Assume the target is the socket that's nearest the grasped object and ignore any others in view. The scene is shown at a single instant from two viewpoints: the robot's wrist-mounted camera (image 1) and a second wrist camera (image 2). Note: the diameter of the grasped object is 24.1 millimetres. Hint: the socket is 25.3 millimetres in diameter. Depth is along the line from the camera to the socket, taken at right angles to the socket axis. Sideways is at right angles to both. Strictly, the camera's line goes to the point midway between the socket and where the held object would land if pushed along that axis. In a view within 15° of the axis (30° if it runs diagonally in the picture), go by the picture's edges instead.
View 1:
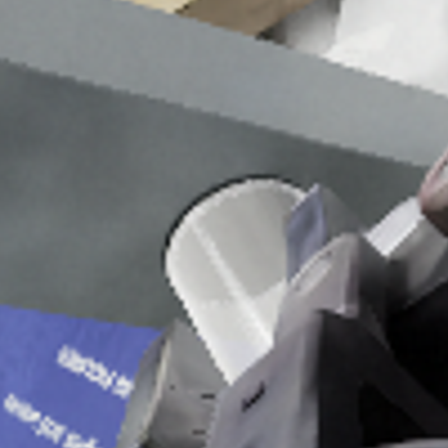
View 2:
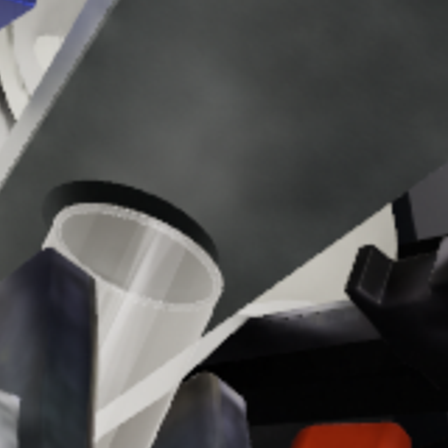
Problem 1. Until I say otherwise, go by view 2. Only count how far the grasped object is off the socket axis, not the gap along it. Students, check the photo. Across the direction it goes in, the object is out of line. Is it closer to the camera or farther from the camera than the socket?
Closer
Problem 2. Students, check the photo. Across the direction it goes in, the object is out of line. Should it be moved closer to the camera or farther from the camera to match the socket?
Farther
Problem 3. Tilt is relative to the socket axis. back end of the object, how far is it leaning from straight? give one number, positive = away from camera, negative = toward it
+2.5°
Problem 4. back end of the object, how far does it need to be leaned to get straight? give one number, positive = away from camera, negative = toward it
-2.5°
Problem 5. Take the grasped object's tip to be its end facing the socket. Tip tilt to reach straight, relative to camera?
2.5° away from the camera.
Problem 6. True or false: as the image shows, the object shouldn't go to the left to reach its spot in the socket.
False
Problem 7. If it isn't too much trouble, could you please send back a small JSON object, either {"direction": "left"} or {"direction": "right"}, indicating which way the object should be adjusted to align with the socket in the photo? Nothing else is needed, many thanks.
{"direction": "left"}
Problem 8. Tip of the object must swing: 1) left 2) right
1
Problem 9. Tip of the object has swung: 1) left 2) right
2
